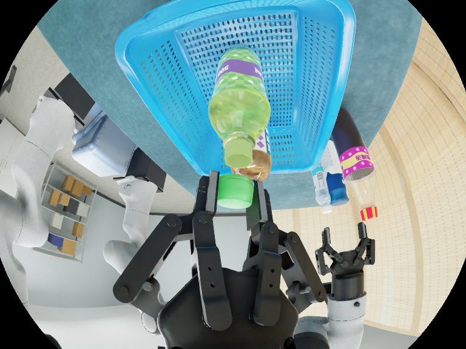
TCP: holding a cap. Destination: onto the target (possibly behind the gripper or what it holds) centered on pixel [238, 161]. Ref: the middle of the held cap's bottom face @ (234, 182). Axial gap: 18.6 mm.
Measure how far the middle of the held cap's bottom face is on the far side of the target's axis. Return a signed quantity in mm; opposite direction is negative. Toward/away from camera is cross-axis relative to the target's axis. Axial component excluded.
2.1
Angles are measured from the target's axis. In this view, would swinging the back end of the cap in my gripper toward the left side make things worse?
Yes
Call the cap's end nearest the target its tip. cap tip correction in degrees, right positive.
-3
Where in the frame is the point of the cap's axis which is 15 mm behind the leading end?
(233, 199)
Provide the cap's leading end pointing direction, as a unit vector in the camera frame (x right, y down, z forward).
[0.10, -0.89, 0.45]
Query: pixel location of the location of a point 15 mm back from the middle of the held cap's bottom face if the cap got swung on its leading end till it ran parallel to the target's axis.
(234, 199)
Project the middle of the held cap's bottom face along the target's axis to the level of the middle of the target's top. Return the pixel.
(235, 162)
